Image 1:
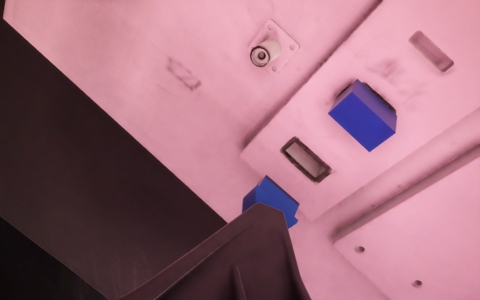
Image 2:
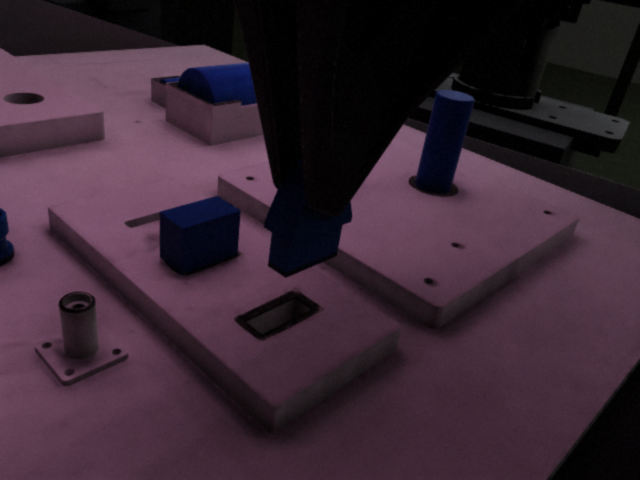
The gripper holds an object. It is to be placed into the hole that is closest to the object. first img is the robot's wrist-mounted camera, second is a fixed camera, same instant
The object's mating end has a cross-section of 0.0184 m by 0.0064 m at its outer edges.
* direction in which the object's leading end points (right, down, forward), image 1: [0.38, -0.47, 0.80]
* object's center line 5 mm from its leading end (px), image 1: [274, 200]
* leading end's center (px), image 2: [303, 260]
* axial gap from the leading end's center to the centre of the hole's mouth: 22 mm
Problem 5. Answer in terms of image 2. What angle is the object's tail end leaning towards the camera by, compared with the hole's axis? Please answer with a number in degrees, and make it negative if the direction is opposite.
-1
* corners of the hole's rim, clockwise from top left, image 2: [244, 320], [295, 295], [313, 308], [261, 334]
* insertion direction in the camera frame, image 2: [-0.13, 0.86, 0.49]
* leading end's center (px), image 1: [278, 193]
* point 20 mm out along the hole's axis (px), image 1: [293, 183]
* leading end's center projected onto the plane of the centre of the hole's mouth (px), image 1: [293, 167]
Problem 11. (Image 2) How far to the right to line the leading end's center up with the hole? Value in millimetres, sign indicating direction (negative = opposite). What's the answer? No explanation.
-4
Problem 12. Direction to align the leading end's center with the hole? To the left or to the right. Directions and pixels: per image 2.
left
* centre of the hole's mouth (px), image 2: [279, 314]
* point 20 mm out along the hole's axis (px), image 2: [286, 253]
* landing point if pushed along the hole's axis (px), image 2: [293, 329]
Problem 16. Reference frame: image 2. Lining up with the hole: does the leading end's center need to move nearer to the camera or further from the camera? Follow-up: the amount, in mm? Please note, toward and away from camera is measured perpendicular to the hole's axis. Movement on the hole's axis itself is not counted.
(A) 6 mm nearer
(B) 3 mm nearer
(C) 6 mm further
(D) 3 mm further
C
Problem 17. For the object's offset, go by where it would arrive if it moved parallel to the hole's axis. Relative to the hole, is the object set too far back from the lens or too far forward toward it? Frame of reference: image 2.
Too far forward toward the lens, 6 mm.
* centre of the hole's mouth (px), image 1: [305, 160]
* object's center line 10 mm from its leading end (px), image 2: [308, 225]
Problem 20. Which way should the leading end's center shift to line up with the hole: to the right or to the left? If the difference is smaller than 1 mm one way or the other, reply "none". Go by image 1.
right
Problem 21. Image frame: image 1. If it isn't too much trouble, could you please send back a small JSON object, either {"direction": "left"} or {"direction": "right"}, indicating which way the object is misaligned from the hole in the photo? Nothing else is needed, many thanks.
{"direction": "left"}
